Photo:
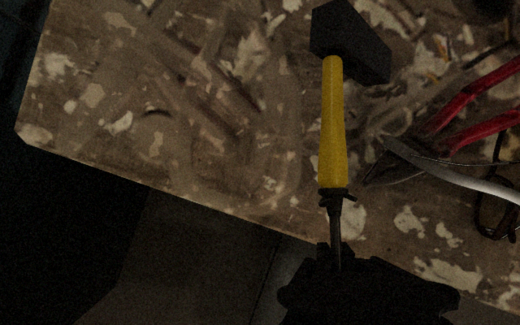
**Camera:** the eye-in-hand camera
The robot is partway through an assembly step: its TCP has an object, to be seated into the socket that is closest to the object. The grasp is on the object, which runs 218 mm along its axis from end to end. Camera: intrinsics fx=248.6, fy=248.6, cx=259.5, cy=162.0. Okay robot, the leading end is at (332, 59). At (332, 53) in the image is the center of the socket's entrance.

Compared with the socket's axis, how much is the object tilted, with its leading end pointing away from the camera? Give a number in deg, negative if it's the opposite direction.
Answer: 3
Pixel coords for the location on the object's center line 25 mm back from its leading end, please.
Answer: (332, 92)
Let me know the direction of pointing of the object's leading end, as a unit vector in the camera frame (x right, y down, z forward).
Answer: [0.00, -1.00, 0.05]
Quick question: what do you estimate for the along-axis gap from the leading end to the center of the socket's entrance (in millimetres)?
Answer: 4.1
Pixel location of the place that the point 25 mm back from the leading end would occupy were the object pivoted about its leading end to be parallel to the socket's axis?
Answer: (329, 92)
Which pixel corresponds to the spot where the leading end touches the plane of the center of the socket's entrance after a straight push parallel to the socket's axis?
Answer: (332, 53)
